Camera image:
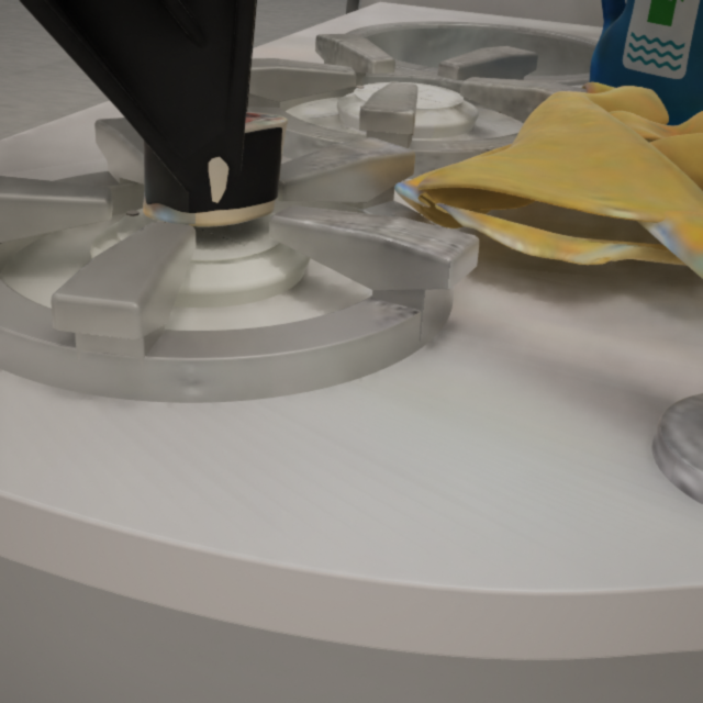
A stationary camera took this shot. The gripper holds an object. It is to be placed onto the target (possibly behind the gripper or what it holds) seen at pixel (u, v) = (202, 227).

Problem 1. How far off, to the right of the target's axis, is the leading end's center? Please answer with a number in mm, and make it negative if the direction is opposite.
1.8

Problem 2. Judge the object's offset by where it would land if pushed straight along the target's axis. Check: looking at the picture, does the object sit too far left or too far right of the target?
Too far right

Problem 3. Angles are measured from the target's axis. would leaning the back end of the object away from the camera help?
no

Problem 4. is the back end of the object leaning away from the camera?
yes

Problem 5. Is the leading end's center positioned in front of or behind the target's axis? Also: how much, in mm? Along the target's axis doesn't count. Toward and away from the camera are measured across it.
in front, 1.1 mm

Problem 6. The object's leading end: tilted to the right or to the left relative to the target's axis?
right
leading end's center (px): x=209, y=213
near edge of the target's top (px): x=202, y=259
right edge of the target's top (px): x=287, y=227
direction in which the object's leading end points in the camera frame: [0.01, 0.94, 0.34]
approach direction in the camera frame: [-0.05, 0.89, 0.45]
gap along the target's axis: 4.0 mm
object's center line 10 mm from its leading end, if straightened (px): x=208, y=175
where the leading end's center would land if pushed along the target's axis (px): x=209, y=228
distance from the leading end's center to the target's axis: 2.1 mm
